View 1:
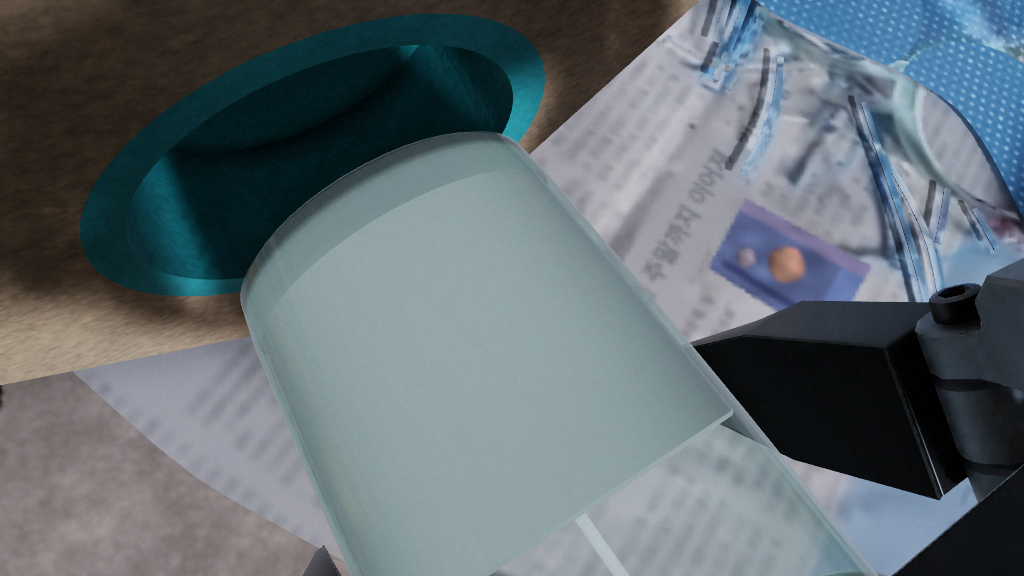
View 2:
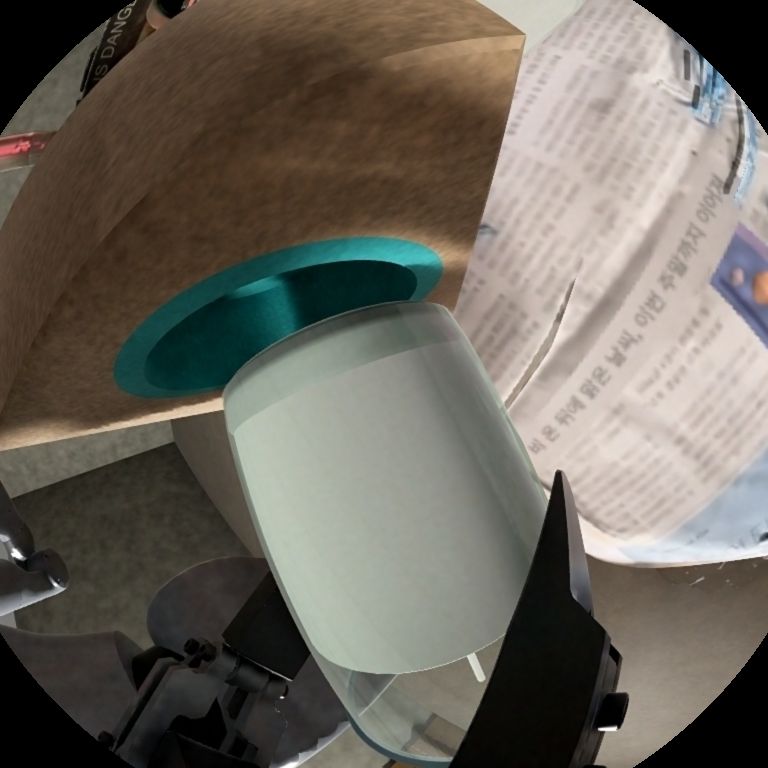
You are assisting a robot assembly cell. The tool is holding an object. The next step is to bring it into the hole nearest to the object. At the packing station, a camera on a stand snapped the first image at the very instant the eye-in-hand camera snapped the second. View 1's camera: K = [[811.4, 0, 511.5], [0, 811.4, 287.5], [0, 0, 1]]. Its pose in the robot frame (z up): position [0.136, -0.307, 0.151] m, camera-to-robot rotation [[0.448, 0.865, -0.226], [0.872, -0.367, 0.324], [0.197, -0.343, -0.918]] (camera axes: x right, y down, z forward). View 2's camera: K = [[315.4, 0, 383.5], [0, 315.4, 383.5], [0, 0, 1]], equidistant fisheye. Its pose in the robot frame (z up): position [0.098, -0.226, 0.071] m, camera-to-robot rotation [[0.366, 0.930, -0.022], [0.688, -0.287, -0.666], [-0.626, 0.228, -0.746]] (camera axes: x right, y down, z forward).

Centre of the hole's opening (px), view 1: (335, 178)
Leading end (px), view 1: (387, 231)
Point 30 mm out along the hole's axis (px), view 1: (414, 344)
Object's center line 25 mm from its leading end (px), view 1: (462, 354)
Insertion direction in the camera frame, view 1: [-0.45, -0.86, 0.23]
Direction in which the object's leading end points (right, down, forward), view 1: [-0.53, -0.81, 0.26]
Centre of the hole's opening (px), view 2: (284, 339)
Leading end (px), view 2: (337, 358)
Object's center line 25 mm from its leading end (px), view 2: (379, 464)
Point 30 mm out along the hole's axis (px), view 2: (332, 465)
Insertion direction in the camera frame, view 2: [-0.37, -0.93, 0.02]
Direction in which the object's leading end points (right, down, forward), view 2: [-0.38, -0.92, 0.12]
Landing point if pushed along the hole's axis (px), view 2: (324, 324)
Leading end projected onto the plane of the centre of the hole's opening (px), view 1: (366, 189)

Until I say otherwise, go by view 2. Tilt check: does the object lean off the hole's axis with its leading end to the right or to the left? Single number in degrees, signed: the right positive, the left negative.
0

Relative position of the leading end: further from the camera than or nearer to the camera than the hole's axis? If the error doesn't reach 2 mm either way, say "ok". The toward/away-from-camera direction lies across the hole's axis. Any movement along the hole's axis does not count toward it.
ok

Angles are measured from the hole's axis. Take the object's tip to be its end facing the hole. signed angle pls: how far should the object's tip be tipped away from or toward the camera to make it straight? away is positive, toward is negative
-6°

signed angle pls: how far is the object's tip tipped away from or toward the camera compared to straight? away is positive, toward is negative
+6°

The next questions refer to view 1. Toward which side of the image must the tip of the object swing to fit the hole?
Right

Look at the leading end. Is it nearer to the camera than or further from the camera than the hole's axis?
Further
